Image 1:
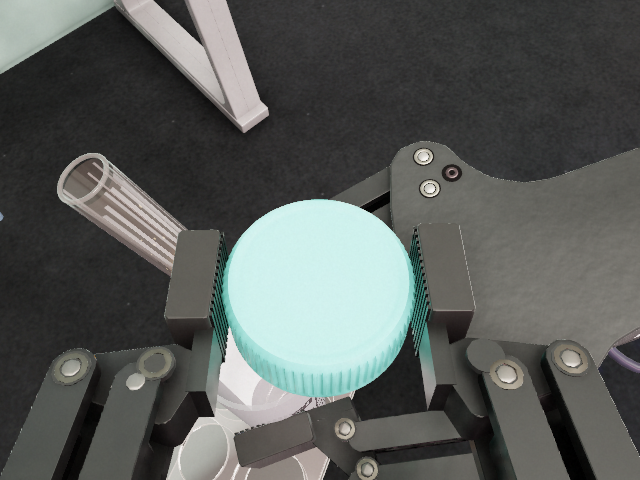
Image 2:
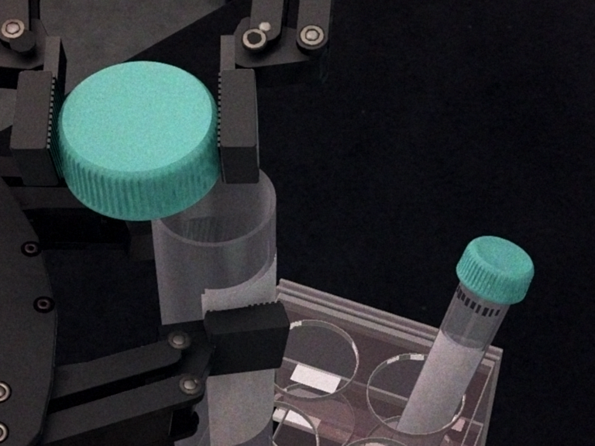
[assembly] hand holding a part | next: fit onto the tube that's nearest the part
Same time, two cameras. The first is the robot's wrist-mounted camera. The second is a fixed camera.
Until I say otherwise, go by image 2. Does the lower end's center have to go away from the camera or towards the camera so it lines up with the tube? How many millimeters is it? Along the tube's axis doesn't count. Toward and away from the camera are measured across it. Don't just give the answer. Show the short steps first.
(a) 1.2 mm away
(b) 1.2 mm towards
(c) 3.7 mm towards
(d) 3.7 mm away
Image 2: lower end at [143, 158], tube at [212, 198]
Image 1: lower end at [319, 307], tube at [255, 343]
Let g be the gap along the axis, d the offset away from image 2's camera, and s the offset to the right in image 2
s ≈ -14.3 mm
In image 2 it looks 9.3 mm out along the axis: 0.68 g + 0.73 d + 0.02 s = 9.3
In image 1 it looks 0.5 mm out along the axis: 0.29 g - 0.89 d + 0.35 s = 0.5
Solving: g = 15.4 mm, d = -1.2 mm
Answer: a
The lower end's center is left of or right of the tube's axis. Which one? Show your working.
Lower end at [143, 158], tube at [212, 198]
Gap along the axis ≈ 15.5 mm
Pushed straight on, it lands at [148, 207]
Its miss has a component of 64.9 px left
Scale that way ≈ 4.53 px/mm
Offset = 64.9 / 4.53 = 14.3 mm
Answer: Left
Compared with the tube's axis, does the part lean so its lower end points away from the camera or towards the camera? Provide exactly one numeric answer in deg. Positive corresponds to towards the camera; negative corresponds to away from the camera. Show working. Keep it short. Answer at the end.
If it were straight, the part would be seen about 45° from end-on
It's seen about 41° from end-on
Its top leans 45 - 41 = 4° towards the camera, so its lower end points away from the camera
Answer: -4
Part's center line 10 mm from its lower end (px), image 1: [318, 285]
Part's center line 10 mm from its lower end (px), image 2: [138, 127]
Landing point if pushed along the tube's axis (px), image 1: [320, 330]
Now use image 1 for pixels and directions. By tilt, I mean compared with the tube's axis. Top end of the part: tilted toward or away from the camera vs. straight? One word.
away
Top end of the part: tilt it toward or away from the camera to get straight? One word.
toward
